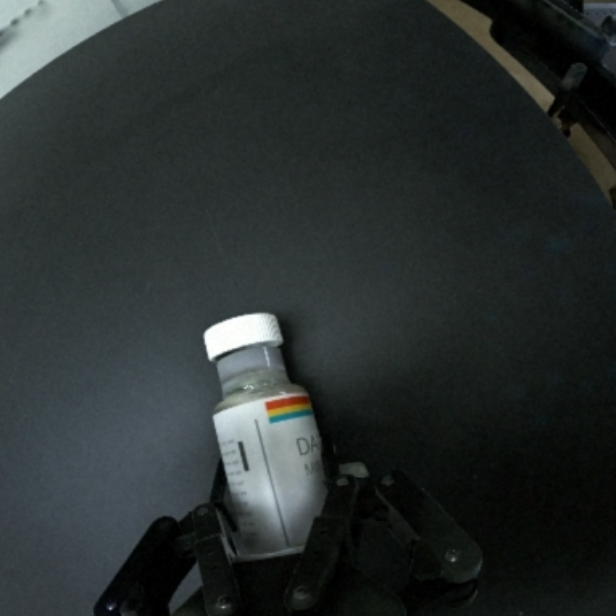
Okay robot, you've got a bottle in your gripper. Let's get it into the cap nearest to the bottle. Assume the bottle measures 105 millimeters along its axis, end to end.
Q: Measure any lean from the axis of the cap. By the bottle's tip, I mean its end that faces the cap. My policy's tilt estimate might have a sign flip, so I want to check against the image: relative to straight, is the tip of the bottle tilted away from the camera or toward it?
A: The tip is tilted away from the camera.
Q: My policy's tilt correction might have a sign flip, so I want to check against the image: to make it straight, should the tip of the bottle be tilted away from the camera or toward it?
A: The tip should be tilted toward the camera.
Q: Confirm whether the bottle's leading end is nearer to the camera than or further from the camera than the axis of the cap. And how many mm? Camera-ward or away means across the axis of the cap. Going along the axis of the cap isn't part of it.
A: Can't tell exactly from this view: probably between 7.0 mm nearer and 14.0 mm further. A closer look or another angle would help.
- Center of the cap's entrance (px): [246, 351]
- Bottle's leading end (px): [248, 358]
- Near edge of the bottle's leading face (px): [246, 349]
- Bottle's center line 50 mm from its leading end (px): [271, 449]
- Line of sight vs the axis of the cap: 80.3 degrees
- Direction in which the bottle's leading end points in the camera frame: [-0.24, -0.90, 0.35]
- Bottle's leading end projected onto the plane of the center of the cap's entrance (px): [247, 352]
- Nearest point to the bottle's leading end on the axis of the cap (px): [248, 357]
